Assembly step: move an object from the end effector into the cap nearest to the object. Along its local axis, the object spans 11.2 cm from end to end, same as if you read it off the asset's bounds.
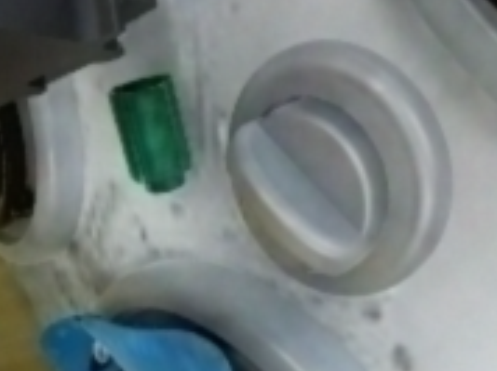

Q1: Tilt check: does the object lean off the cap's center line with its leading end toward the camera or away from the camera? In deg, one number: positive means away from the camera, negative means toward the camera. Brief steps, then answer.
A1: If it were straight, the object would be seen about 82° from end-on
It's seen about 90° from end-on
Its rear end leans 90 - 82 = 8° away from the camera, so its leading end points toward the camera
So: -8
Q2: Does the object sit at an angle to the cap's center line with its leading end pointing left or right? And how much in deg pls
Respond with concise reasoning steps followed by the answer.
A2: Leading end at (119, 57)
10 mm back along its center line: (101, 20)
If it were straight, that would be at (109, 17)
The difference has a component of 8.6 px left
At about 4.19 px/mm, that's 8.6 / 4.19 = 2.1 mm
Its rear end leans asin(2.1 / 10) = 12° that way, so its leading end points right
So: 12 deg right
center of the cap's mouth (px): (141, 84)
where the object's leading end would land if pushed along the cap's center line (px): (127, 88)
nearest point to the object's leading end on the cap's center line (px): (133, 53)
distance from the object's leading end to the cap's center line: 3.5 mm
